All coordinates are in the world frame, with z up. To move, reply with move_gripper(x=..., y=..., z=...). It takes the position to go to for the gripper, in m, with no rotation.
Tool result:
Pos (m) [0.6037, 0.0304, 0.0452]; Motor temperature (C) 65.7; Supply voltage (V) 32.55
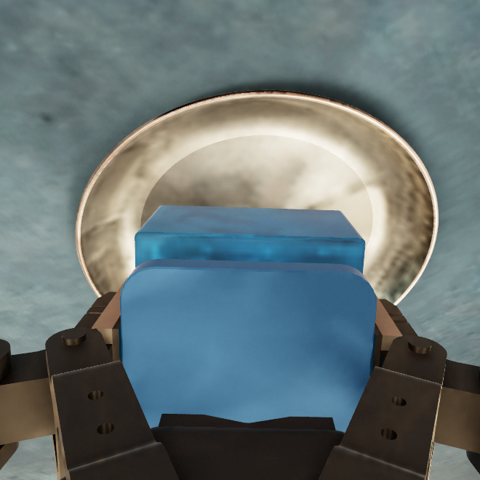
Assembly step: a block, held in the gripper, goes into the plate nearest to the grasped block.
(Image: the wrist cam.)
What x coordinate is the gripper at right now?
0.6037

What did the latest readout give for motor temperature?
65.7 C
